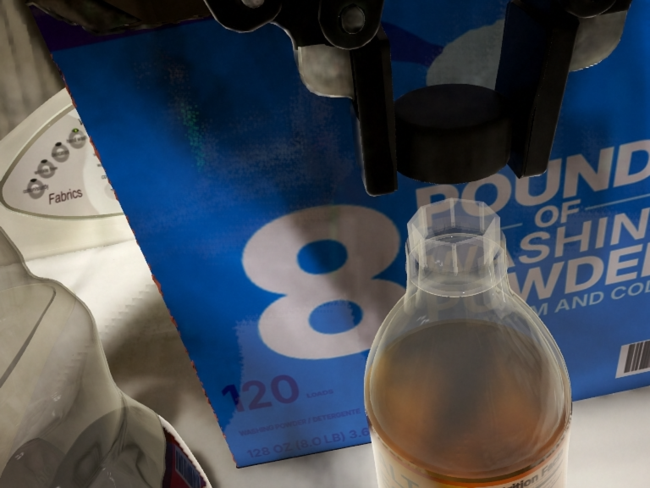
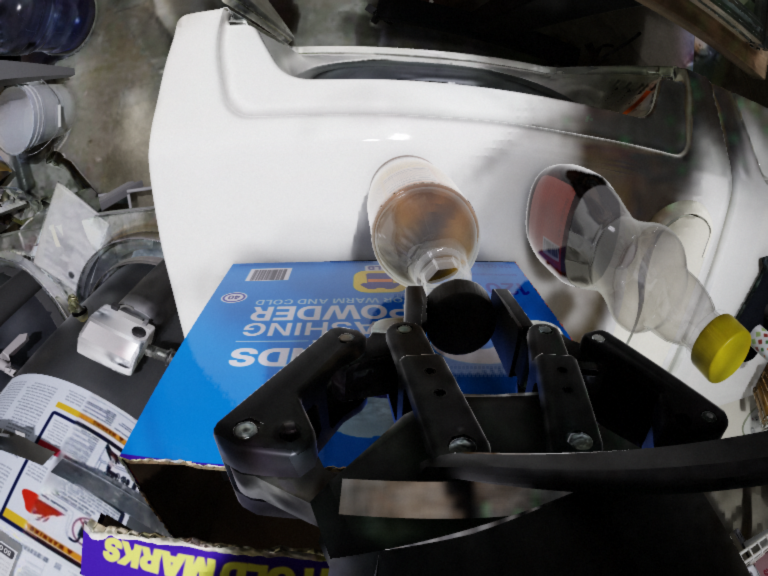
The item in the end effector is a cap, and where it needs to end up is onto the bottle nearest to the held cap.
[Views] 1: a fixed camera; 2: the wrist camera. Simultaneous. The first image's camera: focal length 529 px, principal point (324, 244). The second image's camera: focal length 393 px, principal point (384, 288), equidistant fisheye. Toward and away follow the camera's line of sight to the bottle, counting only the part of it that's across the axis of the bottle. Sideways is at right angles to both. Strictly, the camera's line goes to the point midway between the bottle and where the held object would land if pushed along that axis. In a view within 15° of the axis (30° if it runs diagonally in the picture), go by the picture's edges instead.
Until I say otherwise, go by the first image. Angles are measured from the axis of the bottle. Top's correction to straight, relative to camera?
2.4° away from the camera.
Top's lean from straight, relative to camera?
2.4° toward the camera.
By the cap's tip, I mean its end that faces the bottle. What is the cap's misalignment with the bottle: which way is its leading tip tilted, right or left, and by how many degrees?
Left, 4.3 degrees
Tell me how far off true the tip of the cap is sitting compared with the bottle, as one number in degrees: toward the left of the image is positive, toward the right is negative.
4.3°
